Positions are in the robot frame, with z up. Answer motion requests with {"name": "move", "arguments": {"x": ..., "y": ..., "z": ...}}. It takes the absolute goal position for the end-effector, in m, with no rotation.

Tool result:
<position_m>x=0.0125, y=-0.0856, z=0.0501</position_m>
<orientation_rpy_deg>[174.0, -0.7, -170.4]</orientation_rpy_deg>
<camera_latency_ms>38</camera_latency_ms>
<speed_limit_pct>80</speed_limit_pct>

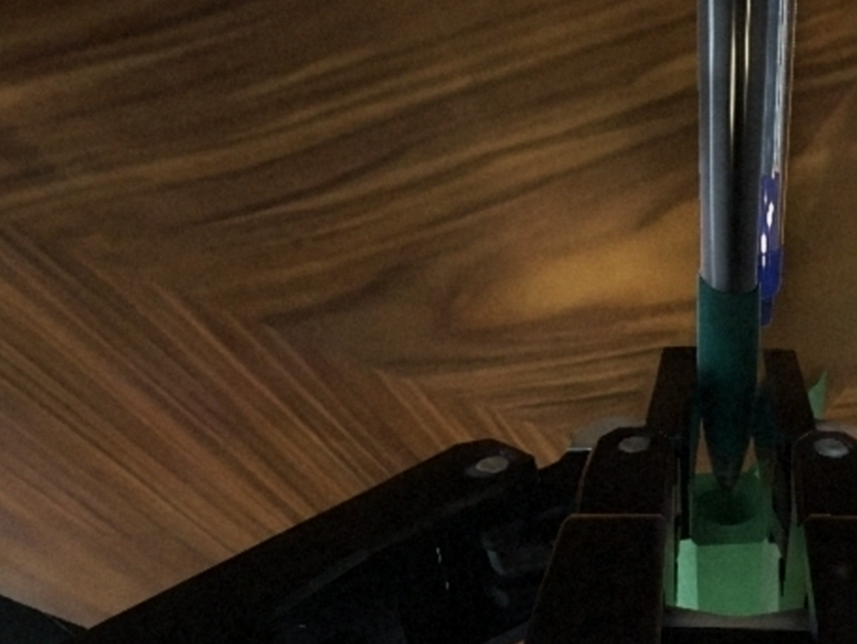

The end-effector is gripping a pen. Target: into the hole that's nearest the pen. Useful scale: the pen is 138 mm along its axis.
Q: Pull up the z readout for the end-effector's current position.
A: 0.0501 m
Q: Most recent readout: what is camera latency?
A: 38 ms
